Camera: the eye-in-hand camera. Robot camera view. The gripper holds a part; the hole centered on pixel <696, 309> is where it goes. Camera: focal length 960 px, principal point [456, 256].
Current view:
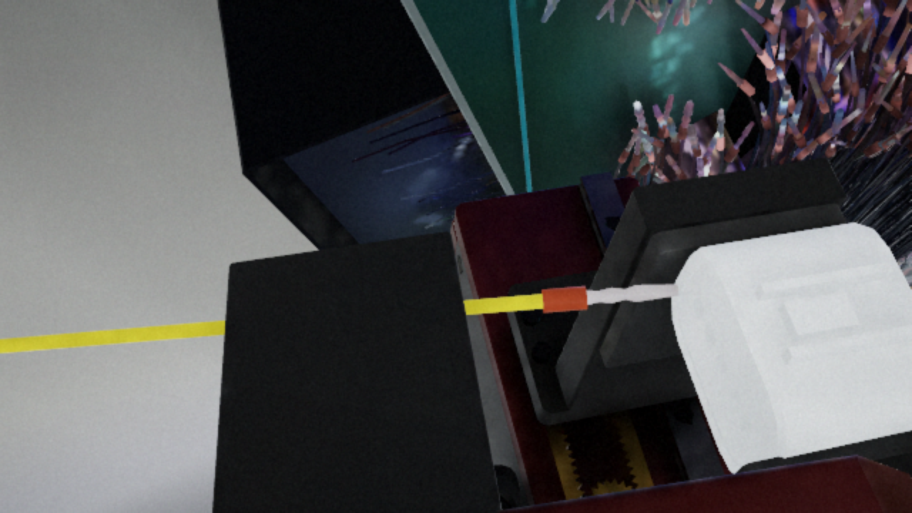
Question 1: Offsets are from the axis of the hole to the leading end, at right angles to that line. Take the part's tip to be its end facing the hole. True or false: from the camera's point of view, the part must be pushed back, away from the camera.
False
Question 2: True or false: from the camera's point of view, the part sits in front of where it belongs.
False
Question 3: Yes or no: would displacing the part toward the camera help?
Yes
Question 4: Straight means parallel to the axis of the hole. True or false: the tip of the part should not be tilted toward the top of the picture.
False
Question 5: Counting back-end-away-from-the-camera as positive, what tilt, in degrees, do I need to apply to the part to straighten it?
-11.9 degrees
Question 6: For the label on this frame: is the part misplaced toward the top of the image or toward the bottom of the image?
Top
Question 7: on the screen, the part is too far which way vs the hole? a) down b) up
b
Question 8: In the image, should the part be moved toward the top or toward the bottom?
Bottom
